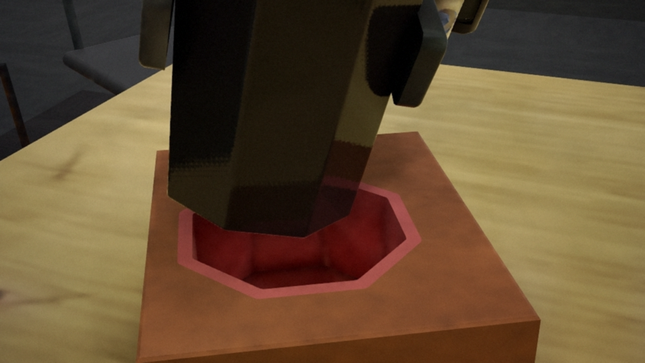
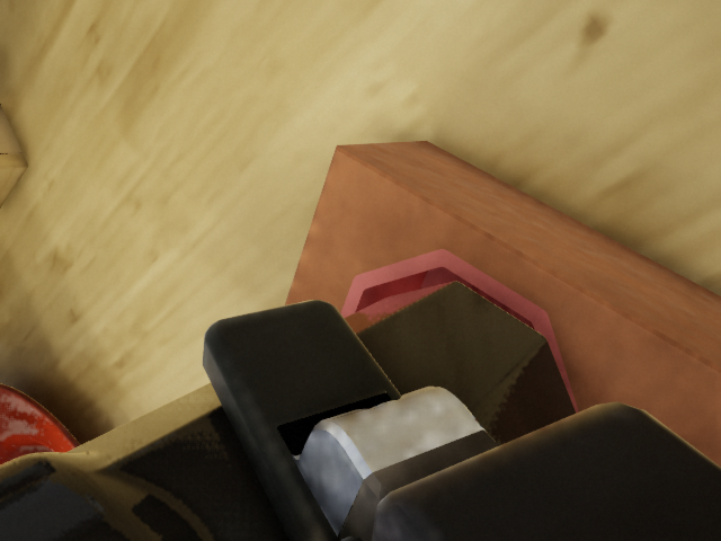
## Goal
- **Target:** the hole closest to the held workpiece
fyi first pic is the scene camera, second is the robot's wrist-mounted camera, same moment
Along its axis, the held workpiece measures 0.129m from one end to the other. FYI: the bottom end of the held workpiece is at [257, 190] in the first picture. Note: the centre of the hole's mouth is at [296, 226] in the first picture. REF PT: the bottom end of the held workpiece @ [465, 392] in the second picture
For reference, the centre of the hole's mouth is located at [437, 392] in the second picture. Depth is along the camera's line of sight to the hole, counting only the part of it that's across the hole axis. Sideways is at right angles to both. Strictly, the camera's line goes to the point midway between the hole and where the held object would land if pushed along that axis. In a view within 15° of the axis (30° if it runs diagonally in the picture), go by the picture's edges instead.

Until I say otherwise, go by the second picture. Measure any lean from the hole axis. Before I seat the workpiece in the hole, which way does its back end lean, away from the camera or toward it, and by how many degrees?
Away from the camera, by 11 degrees.
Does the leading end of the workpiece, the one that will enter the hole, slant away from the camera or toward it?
toward
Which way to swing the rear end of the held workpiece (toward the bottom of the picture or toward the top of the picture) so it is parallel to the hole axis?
up
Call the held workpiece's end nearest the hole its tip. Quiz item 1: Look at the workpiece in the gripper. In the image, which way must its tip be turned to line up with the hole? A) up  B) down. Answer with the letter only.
B
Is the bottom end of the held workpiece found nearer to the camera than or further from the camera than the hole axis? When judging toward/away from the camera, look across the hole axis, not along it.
nearer
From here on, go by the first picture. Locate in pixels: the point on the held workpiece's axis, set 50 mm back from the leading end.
[289, 19]
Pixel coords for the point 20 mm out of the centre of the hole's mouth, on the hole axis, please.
[294, 162]
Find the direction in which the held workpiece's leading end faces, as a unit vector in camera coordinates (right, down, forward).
[-0.20, 0.88, 0.42]
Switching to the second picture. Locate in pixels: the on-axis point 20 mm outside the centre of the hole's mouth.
[392, 423]
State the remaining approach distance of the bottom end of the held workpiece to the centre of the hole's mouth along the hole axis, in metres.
0.0081 m
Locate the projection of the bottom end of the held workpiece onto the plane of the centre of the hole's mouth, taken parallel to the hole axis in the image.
[481, 380]
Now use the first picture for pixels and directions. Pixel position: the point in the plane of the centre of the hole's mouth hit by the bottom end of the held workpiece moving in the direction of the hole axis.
[259, 214]
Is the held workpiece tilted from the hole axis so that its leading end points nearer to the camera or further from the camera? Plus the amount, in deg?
nearer, 1 degree
